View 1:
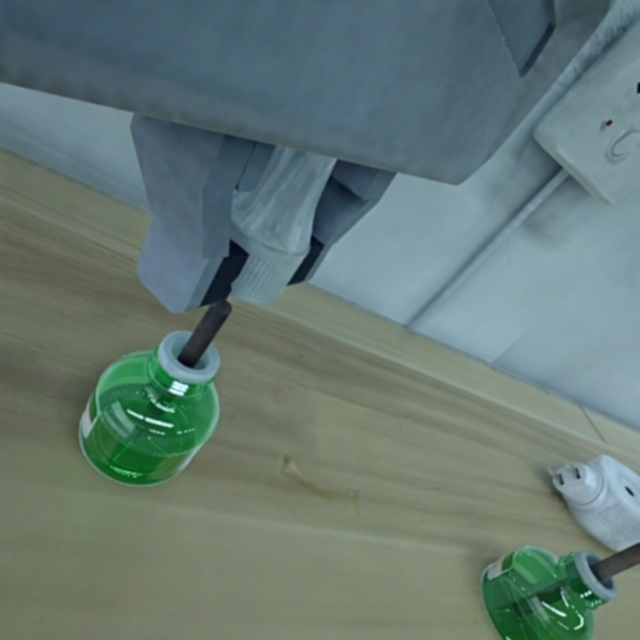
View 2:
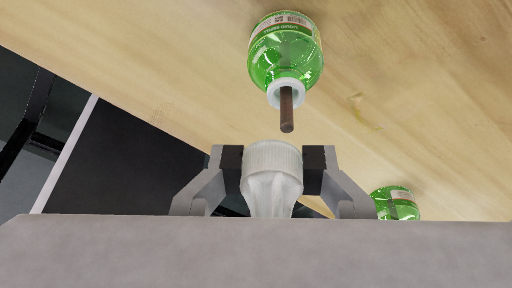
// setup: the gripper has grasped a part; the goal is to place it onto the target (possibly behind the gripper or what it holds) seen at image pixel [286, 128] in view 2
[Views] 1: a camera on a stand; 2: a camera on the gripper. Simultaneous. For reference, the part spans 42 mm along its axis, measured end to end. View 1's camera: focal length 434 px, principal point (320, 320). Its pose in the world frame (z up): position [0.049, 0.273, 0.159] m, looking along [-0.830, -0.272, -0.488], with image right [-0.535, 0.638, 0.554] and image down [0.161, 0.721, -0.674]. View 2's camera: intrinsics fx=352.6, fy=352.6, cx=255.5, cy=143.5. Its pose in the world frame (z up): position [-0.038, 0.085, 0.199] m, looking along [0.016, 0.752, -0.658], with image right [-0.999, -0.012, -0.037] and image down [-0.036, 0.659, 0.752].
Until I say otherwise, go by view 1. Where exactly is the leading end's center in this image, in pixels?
(236, 269)
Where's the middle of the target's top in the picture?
(223, 304)
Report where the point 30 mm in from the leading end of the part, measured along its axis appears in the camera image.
(291, 180)
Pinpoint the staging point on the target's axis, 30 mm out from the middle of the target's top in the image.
(269, 232)
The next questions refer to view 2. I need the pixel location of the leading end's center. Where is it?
(271, 159)
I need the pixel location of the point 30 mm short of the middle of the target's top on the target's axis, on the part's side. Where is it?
(288, 178)
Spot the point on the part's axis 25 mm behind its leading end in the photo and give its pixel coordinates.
(271, 205)
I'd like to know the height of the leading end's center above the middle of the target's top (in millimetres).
18.0 mm
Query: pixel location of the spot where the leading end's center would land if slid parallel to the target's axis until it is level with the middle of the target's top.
(272, 131)
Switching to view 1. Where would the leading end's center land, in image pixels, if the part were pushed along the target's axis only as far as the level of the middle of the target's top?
(209, 312)
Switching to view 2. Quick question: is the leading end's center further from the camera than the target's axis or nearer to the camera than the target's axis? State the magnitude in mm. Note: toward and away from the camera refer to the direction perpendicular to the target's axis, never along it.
Further, 1.5 mm
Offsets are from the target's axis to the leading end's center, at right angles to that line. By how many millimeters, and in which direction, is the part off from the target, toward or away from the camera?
1.5 mm away from the camera
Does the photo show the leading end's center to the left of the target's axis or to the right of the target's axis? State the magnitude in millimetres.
Left, 7.4 mm
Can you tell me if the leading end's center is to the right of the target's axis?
No
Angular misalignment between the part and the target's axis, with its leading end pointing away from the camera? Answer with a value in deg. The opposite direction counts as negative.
+1
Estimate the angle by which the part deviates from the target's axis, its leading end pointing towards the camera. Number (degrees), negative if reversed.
-1
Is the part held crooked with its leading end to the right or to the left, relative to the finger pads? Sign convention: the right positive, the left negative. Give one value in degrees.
0
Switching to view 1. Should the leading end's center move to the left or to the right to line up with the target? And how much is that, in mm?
Right, 2.2 mm
